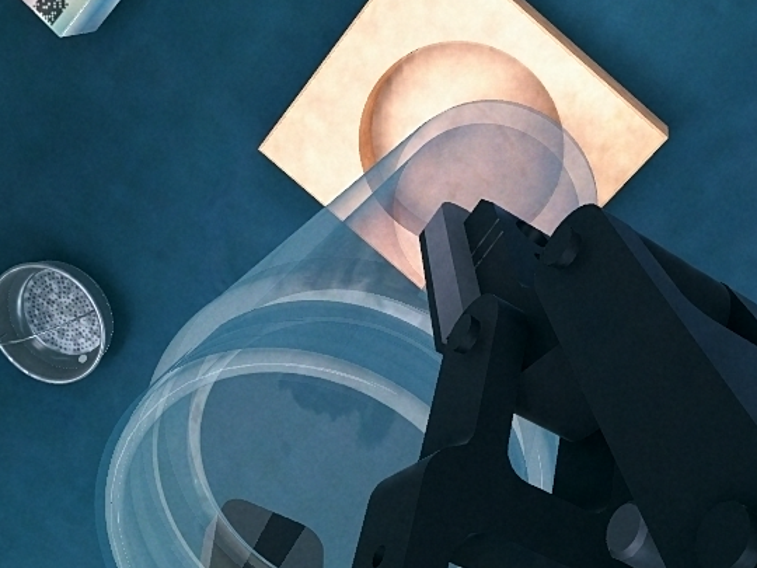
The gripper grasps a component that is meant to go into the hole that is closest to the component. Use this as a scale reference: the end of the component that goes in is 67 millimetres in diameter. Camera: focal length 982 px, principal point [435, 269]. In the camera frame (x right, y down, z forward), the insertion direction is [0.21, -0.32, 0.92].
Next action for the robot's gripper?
Shift the component 14.0 mm left and 14.3 mm up in the image. Then guide it straight in.
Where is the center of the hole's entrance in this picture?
[459, 147]
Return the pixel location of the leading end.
[492, 203]
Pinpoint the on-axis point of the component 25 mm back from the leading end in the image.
[480, 224]
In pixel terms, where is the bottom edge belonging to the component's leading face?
[491, 300]
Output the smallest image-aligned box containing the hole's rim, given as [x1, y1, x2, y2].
[358, 40, 564, 247]
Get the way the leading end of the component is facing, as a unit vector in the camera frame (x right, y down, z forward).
[0.20, -0.32, 0.93]
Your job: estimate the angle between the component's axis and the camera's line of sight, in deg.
17°
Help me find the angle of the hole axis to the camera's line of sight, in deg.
16°
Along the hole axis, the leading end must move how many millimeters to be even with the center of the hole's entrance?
15.0 mm
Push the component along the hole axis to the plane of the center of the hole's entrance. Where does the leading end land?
[500, 191]
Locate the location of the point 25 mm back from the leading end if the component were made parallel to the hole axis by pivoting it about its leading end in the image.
[479, 224]
